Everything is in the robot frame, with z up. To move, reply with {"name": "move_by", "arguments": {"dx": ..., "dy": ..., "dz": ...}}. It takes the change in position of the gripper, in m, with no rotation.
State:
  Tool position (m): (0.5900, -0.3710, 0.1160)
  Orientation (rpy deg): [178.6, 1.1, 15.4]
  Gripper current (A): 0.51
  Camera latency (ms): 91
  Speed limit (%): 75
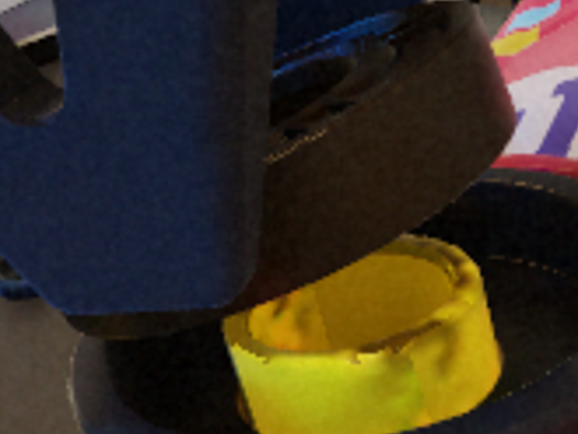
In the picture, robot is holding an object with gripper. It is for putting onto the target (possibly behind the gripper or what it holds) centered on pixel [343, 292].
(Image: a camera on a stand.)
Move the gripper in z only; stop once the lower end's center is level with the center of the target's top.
{"name": "move_by", "arguments": {"dx": 0.0000, "dy": 0.0000, "dz": -0.0068}}
